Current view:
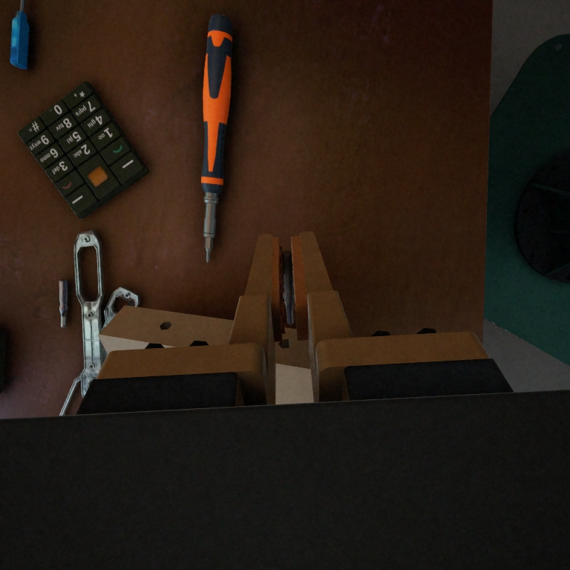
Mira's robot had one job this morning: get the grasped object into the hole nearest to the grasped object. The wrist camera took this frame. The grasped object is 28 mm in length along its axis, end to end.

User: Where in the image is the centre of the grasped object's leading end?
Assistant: (290,323)
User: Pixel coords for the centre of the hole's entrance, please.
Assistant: (285,343)
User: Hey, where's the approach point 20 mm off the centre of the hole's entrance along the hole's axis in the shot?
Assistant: (282,307)
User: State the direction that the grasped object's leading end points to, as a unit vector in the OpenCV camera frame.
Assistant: [0.04, 0.87, 0.50]
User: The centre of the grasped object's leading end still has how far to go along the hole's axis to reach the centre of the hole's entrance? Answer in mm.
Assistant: 21 mm
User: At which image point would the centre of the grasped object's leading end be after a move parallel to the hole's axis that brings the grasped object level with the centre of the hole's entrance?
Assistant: (293,361)
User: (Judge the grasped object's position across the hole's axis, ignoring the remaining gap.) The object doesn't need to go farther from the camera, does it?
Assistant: Yes, it does.
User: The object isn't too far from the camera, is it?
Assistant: No, it isn't.
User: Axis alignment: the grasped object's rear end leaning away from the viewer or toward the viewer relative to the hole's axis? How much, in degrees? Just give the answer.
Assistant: Away, 8 degrees
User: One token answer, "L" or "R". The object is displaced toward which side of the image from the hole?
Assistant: R
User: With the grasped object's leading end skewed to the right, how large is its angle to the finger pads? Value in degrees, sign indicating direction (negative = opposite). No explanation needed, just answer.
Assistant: -1
